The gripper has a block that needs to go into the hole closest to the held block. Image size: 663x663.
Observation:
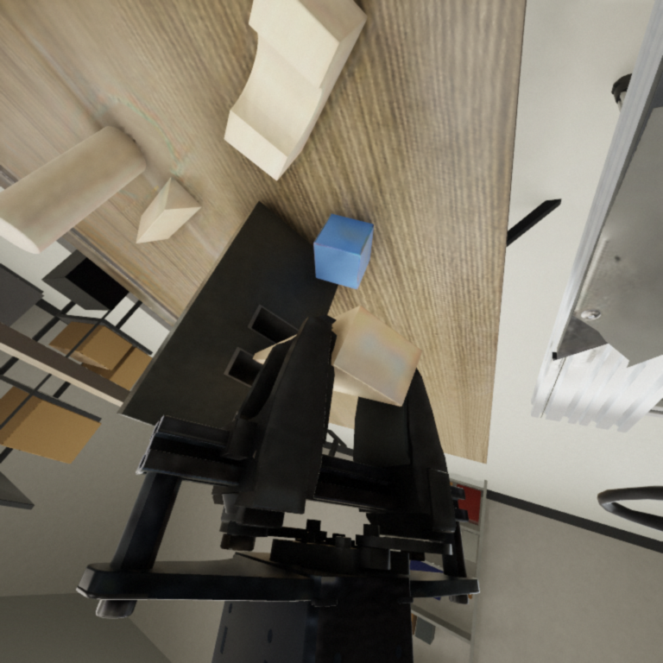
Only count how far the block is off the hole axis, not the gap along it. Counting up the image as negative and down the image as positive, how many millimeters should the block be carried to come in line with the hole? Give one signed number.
+2.6 mm

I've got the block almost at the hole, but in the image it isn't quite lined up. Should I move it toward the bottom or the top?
bottom

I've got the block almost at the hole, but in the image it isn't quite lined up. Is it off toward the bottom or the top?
top

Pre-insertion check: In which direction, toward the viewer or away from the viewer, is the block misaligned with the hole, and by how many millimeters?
Away from the viewer, 7.4 mm

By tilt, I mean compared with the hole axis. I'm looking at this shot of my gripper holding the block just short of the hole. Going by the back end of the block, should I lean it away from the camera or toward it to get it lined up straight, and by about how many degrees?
Away from the camera, 8°

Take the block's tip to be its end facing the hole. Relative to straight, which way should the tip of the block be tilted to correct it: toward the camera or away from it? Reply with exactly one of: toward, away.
toward

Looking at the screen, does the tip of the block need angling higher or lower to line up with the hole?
Lower
